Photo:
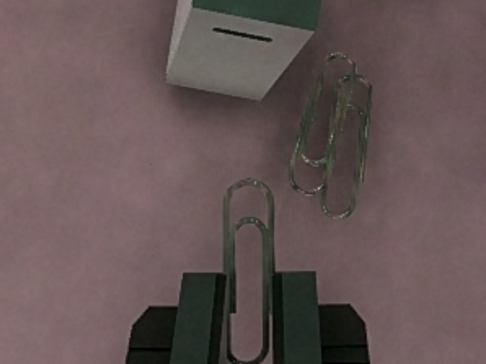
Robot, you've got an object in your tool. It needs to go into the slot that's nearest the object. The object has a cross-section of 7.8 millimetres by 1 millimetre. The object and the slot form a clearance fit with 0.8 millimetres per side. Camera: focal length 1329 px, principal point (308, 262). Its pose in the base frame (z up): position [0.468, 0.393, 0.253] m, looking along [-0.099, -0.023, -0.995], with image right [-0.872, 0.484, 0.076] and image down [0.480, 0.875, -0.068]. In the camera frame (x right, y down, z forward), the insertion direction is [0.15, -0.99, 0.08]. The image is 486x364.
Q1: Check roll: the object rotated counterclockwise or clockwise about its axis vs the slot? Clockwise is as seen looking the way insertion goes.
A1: Counterclockwise
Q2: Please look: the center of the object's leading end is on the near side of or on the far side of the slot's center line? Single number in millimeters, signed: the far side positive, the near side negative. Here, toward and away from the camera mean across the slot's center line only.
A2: -5
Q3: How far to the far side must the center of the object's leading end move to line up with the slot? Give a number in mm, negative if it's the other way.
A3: 5
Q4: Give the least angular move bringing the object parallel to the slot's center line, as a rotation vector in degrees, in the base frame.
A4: [-3, 2, -9]
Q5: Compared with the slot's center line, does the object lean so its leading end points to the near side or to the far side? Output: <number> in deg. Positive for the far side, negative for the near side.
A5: 3.6
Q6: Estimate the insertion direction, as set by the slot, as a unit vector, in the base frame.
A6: [-0.61, -0.79, 0.00]
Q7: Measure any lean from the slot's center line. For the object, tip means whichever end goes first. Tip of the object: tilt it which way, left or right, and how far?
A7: 9.1° to the right
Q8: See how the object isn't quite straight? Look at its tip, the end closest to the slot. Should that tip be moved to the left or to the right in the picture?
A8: Right
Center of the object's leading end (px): (248, 178)
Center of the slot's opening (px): (242, 34)
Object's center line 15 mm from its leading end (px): (248, 277)
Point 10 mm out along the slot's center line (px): (232, 97)
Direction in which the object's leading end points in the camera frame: [-0.01, -0.99, 0.13]
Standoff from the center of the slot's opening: 23 mm
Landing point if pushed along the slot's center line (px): (271, 32)
